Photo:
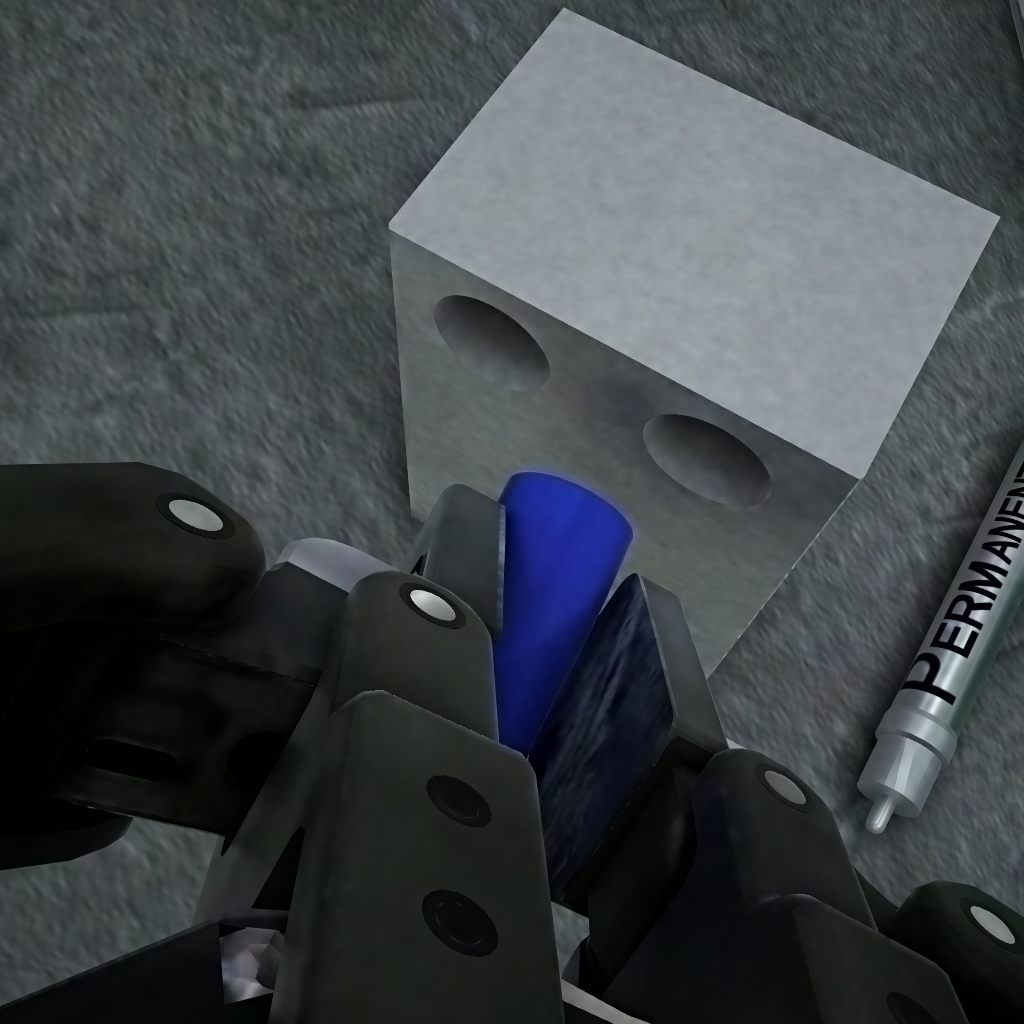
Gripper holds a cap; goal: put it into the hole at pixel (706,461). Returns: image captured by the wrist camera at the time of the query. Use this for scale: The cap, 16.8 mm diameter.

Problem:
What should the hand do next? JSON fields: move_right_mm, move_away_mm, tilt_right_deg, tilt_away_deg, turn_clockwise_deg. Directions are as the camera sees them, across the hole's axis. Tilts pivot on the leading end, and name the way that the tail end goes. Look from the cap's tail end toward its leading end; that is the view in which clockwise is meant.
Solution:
{"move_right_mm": 11.2, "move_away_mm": 2.5, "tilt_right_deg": -6, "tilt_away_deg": -4, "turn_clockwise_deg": 0}
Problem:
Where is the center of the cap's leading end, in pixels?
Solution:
[572, 505]
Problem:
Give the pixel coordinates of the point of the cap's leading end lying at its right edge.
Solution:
[634, 535]
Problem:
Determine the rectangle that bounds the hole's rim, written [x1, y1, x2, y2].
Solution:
[643, 414, 771, 506]
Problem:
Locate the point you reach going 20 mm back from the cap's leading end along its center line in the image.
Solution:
[500, 652]
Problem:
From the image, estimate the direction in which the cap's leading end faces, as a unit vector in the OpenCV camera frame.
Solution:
[0.43, -0.85, 0.30]
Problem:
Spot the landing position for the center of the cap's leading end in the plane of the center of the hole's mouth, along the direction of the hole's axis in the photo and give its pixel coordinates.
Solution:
[634, 407]
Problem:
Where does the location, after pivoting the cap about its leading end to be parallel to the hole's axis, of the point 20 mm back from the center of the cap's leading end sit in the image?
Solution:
[485, 641]
